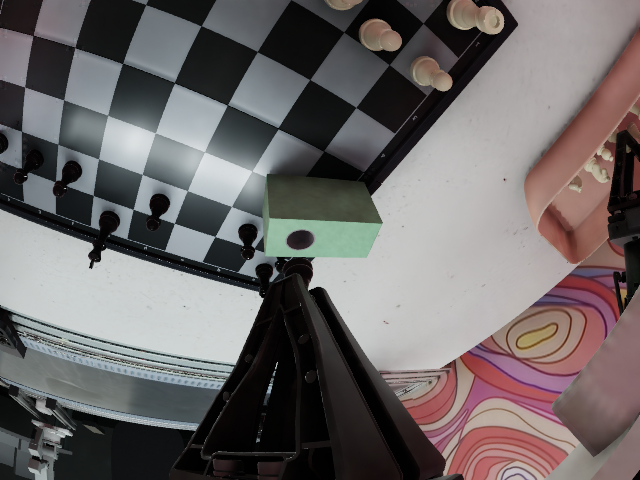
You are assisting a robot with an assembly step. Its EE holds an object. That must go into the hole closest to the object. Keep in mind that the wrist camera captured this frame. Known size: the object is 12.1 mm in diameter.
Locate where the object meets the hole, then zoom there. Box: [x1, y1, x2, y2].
[230, 150, 370, 290]
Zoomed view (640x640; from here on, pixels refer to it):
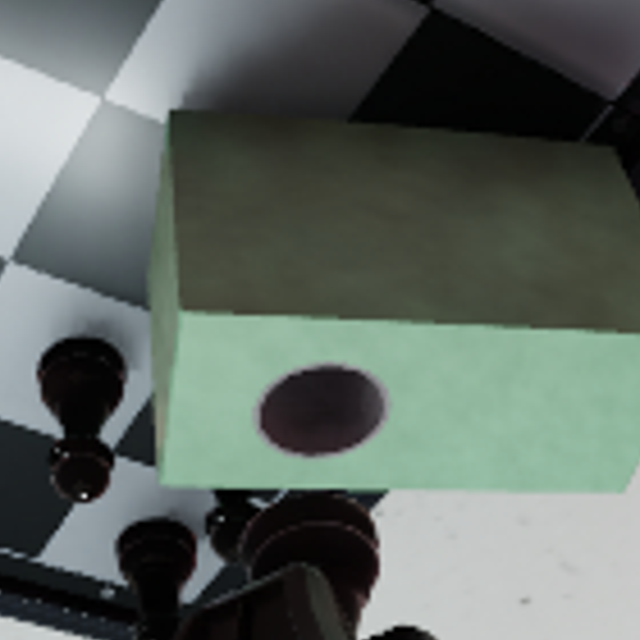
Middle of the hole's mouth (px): (321, 412)
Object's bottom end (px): (307, 536)
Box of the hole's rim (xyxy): [258, 366, 384, 455]
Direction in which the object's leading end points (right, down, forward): [-0.19, -0.69, 0.70]
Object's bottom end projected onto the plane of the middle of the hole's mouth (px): (280, 351)
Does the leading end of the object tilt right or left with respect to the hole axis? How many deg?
1.4° left
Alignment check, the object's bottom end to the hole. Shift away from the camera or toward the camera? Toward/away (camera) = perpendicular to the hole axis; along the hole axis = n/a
Away
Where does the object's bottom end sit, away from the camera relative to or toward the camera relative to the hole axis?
Toward
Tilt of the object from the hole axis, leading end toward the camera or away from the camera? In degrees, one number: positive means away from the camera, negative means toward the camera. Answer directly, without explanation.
1.4
